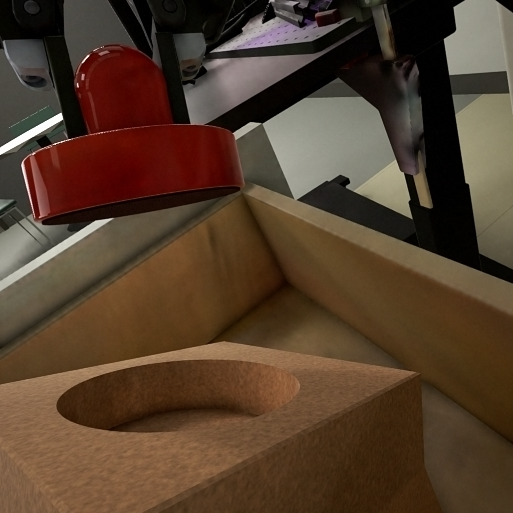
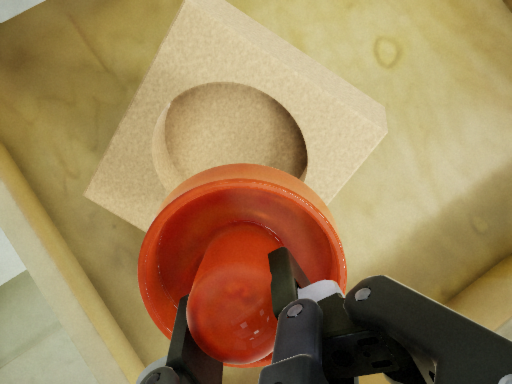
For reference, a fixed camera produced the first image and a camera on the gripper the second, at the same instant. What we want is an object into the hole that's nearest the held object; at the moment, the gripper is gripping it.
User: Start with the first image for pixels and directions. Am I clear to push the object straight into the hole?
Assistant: Not yet. Swing the object's back end 11° right and 6° away from the camera, pivoting on its leading end. Shift the object 11.9 mm right and 17.6 mm towards the camera. Then slide it straight in.
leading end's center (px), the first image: (147, 207)
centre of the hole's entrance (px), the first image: (184, 385)
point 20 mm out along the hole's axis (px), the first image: (183, 324)
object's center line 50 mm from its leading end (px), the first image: (117, 70)
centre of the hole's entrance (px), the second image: (228, 158)
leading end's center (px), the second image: (244, 255)
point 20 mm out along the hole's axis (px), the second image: (219, 177)
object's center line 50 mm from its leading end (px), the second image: (236, 325)
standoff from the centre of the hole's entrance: 62.0 mm
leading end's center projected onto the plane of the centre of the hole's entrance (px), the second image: (266, 181)
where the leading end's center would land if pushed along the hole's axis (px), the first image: (149, 374)
